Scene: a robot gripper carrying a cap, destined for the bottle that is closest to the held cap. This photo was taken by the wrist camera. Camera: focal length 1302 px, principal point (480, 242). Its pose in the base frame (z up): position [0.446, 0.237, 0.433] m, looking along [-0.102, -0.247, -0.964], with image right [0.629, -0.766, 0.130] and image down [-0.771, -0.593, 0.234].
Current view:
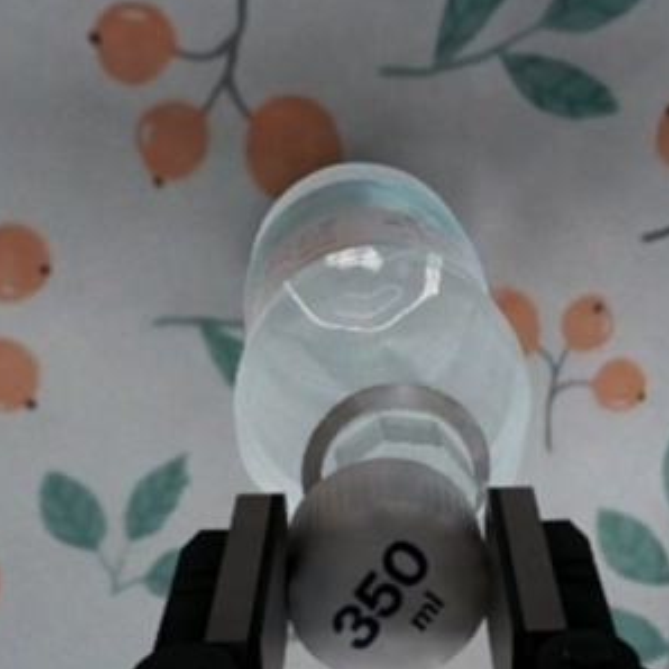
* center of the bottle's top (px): (403, 510)
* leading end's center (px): (383, 544)
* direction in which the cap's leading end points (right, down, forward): [-0.14, -0.29, 0.95]
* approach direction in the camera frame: [-0.13, -0.23, 0.96]
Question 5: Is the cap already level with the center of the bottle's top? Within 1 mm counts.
no
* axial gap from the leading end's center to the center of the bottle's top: 10 mm
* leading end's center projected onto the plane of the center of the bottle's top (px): (379, 515)
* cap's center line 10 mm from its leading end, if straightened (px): (387, 576)
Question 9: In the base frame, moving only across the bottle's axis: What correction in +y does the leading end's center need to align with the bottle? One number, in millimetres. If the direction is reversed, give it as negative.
-2
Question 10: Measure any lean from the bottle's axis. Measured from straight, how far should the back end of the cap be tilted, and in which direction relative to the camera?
3°, toward the camera
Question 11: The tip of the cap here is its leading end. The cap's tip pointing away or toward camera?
toward
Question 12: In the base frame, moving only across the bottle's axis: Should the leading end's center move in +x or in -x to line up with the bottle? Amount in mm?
3 mm +x
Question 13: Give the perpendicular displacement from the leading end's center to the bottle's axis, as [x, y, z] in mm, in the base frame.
[3.0, -2.4, 0.0]
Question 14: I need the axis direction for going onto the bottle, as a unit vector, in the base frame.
[0.00, 0.00, -1.00]
